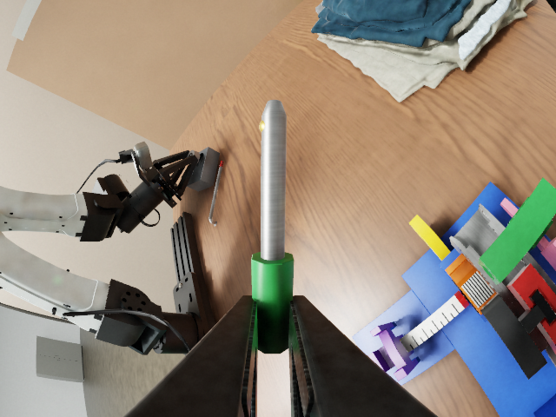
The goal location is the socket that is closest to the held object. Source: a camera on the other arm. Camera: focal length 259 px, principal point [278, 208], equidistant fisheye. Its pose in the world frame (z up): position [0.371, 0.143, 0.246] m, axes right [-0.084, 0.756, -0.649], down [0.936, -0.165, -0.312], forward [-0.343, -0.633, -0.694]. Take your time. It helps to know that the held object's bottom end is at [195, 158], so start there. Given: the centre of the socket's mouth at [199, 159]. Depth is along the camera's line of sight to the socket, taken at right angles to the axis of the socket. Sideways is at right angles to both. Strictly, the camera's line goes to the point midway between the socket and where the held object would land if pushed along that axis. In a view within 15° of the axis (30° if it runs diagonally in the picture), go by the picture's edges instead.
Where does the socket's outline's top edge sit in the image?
[202, 152]
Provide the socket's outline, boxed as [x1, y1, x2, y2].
[195, 152, 203, 166]
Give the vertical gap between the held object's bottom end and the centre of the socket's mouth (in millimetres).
6.5 mm
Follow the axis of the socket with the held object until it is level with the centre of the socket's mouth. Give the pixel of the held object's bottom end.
[198, 160]
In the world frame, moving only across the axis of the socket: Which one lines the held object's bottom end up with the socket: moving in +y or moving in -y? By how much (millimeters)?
Can't tell exactly from this view: probably between 0.0 mm and 15.0 mm +y. A closer look or another angle would help.
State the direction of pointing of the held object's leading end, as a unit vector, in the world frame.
[-0.13, -0.02, -0.99]
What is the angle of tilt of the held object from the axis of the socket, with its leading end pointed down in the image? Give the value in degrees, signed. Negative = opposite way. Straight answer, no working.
-6
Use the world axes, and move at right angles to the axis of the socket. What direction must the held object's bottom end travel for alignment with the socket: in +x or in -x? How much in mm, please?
Can't tell exactly from this view: somewhere between 8.0 mm -x and 3.0 mm +x. I'd look again from closer, or from another side.
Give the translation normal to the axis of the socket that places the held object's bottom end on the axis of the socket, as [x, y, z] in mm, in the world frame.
[0.0, 3.3, 0.0]
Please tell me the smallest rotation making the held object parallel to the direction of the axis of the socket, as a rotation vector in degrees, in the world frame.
[1, -8, 0]
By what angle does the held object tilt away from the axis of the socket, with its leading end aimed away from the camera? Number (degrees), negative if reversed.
5
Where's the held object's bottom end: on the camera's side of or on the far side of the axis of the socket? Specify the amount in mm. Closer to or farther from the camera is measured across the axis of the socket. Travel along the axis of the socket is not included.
Can't tell exactly from this view: probably between 0.0 mm and 21.0 mm to the far side. A closer look or another angle would help.
